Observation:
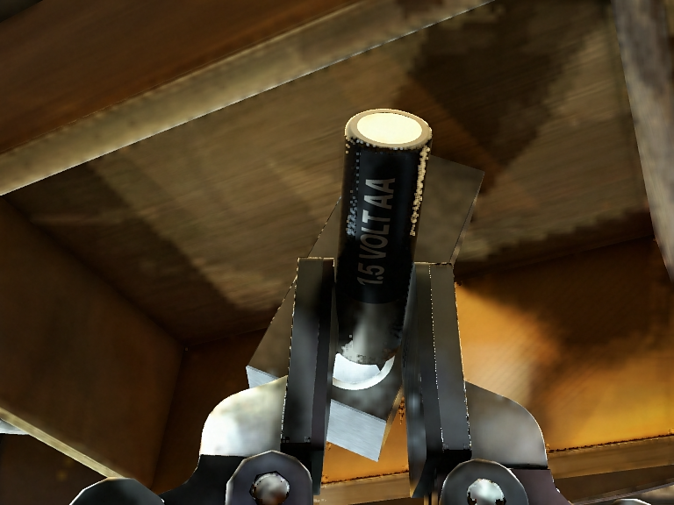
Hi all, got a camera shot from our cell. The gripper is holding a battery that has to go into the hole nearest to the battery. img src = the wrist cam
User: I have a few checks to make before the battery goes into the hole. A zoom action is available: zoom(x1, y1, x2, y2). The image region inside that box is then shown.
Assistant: zoom(160, 130, 530, 500)
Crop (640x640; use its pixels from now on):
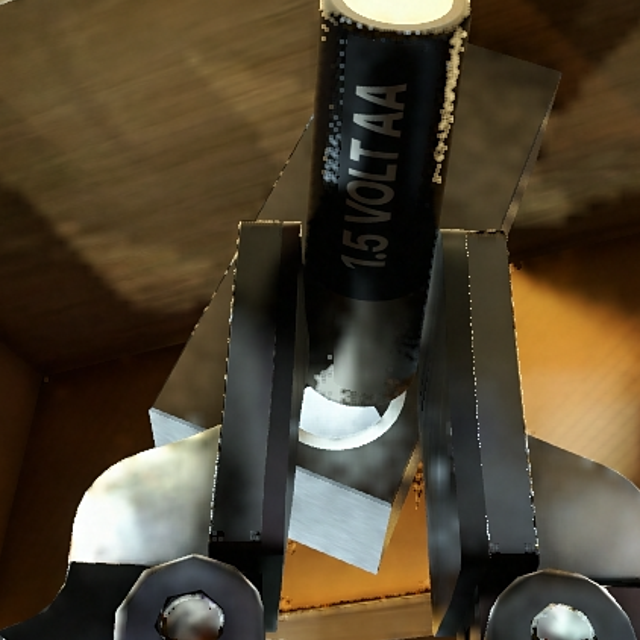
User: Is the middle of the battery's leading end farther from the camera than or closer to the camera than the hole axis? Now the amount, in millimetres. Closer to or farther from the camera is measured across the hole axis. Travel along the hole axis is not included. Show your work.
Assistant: Leading end at [356, 372], hole at [333, 382]
Gap along the axis ≈ 3.8 mm
Pushed straight in, it lands at [354, 387]
Its miss has a component of 2.6 px closer to the camera
Scale that way ≈ 7.28 px/mm
Offset = 2.6 / 7.28 = 0.4 mm
Answer: 0.4 mm closer
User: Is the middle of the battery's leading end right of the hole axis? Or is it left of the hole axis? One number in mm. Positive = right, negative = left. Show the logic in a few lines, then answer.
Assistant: Leading end at [356, 372], hole at [333, 382]
Gap along the axis ≈ 3.8 mm
Pushed straight in, it lands at [354, 387]
Its miss has a component of 21.0 px right
Scale that way ≈ 8.17 px/mm
Offset = 21.0 / 8.17 = 2.6 mm
Answer: +2.6
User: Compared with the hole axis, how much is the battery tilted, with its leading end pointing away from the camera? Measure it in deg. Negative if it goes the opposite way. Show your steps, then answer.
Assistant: If it were straight, the battery would be seen about 29° from end-on
It's seen about 43° from end-on
Its tail end leans 43 - 29 = 14° farther from the camera, so its leading end points closer to the camera
Answer: -14
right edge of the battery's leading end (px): [412, 378]
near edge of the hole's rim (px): [327, 437]
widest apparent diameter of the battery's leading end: 114 px
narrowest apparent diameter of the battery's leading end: 83 px
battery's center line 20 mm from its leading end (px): [369, 245]
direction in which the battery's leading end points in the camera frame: [-0.05, 0.78, 0.63]
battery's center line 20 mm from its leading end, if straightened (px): [367, 281]
